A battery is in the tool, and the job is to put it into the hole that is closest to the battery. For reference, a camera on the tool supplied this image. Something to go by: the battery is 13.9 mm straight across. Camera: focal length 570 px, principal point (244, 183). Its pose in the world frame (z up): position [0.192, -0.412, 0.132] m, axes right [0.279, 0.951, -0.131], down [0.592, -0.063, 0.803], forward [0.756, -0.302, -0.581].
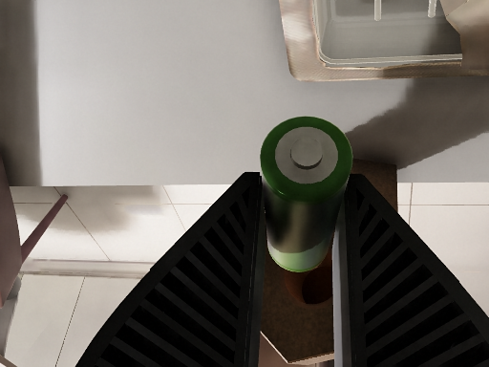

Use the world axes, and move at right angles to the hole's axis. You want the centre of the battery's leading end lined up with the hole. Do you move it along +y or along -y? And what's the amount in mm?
0.3 mm -y
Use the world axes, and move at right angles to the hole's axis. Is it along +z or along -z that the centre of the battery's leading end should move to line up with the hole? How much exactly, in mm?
3.5 mm +z
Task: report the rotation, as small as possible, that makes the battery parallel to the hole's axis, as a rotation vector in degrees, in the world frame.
[4, 4, 10]
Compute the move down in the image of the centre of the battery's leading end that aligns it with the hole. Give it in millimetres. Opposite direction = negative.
3.7
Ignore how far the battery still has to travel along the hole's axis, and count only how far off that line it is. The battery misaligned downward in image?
No
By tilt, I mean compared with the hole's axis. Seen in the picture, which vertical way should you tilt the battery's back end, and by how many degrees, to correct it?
Down, 3°
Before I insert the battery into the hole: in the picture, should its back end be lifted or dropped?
Dropped
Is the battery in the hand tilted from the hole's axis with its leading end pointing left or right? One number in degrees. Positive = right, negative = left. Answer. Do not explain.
-11
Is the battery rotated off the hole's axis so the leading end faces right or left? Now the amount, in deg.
11 degrees left
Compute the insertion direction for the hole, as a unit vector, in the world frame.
[0.94, -0.06, -0.32]
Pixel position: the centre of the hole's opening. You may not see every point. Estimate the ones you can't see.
(312, 275)
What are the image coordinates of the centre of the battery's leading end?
(298, 243)
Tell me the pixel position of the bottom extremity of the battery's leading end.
(298, 273)
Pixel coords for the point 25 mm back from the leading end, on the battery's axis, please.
(301, 207)
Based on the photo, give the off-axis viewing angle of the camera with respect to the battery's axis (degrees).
16
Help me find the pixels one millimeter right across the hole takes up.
3.7
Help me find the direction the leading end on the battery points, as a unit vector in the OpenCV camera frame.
[0.06, 0.37, 0.93]
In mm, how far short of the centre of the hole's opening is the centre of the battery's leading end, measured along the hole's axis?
Unclear from nearly end-on: about 17 to 34 mm. A look from the side would settle it.
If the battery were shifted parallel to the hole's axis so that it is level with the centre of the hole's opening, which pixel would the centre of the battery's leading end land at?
(313, 261)
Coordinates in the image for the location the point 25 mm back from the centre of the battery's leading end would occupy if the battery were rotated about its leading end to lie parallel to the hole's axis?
(276, 215)
